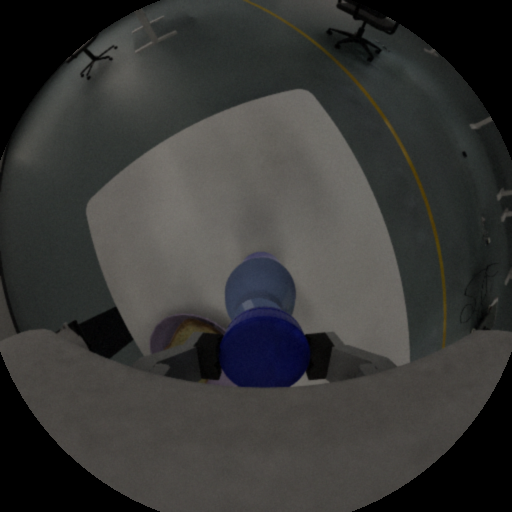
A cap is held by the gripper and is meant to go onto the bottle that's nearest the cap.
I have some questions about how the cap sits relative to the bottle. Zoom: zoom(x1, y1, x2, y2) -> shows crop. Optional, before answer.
zoom(190, 260, 320, 390)
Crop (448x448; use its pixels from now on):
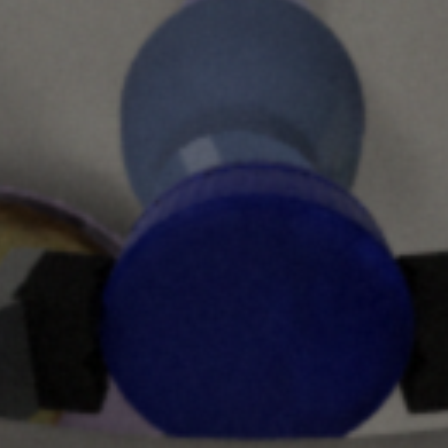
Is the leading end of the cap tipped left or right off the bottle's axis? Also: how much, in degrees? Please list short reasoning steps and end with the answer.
Leading end at [255, 288]
10 mm back along its center line: [255, 317]
If it were straight, that would be at [256, 325]
The difference has a component of 1.1 px left
At about 7.5 px/mm, that's 1.1 / 7.5 = 0.1 mm
Its rear end leans asin(0.1 / 10) = 1° that way, so its leading end points right
So: Right, 1°
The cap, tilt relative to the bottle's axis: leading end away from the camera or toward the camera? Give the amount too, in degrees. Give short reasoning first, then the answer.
If it were straight, the cap would be seen about 31° from end-on
It's seen about 23° from end-on
Its rear end leans 31 - 23 = 8° toward the camera, so its leading end points away from the camera
So: Away, 8°
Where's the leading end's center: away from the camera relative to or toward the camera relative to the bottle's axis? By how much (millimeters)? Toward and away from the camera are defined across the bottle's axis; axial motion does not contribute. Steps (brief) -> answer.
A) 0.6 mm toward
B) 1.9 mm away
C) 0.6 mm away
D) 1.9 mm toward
Leading end at [255, 288], bottle at [240, 213]
Gap along the axis ≈ 32.0 mm
Pushed straight on, it lands at [252, 204]
Its miss has a component of 8.7 px toward the camera
Scale that way ≈ 4.63 px/mm
Offset = 8.7 / 4.63 = 1.9 mm
So: D
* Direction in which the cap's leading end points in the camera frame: [0.04, 0.06, 1.00]
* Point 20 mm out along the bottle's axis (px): [240, 262]
